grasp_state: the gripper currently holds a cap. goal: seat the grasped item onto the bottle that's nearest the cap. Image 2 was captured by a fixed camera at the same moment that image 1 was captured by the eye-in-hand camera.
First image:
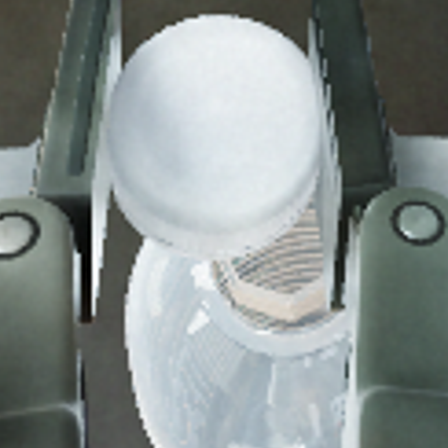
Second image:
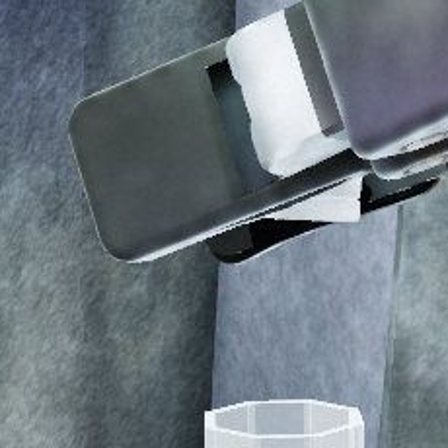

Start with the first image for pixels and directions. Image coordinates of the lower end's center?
[215, 149]
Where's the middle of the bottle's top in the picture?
[283, 224]
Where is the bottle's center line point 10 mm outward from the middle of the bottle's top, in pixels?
[279, 203]
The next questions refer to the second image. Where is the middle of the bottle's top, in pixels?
[282, 418]
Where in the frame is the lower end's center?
[252, 215]
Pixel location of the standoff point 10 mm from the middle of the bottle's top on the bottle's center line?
[282, 347]
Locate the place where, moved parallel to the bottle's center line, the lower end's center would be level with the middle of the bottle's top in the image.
[252, 429]
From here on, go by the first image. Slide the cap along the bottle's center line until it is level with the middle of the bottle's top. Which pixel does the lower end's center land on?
[235, 219]
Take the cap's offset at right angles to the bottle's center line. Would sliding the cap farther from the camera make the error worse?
Yes
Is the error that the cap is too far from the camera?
Yes
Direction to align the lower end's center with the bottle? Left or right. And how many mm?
right, 7.0 mm
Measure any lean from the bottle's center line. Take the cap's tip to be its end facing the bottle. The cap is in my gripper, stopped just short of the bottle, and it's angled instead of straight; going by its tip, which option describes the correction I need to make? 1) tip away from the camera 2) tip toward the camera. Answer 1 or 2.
2
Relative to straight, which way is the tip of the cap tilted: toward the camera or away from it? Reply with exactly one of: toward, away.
away
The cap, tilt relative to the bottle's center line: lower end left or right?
left
